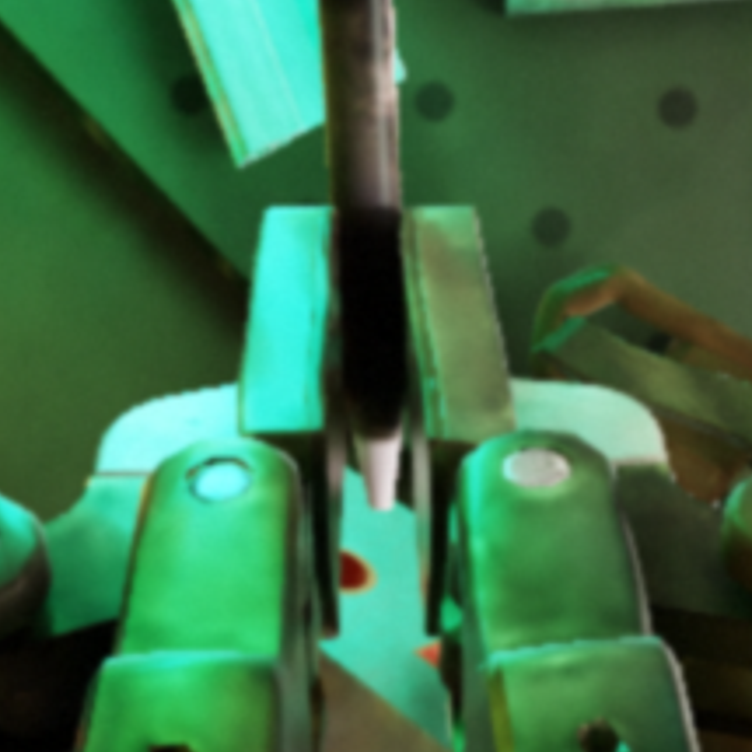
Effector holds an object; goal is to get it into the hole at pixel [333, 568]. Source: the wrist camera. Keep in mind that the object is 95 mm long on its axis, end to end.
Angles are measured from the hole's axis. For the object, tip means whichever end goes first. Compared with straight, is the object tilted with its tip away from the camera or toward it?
It's tilted with its tip toward the camera.

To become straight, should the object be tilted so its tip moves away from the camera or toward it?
It should be tilted so its tip moves away from the camera.

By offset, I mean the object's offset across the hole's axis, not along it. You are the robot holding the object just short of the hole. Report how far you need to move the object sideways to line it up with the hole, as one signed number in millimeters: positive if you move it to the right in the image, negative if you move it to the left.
-3.8 mm

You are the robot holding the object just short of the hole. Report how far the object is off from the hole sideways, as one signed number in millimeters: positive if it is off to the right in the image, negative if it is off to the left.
+3.8 mm

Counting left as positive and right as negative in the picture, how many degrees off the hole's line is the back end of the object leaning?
12°

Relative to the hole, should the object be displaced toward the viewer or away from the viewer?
Away from the viewer
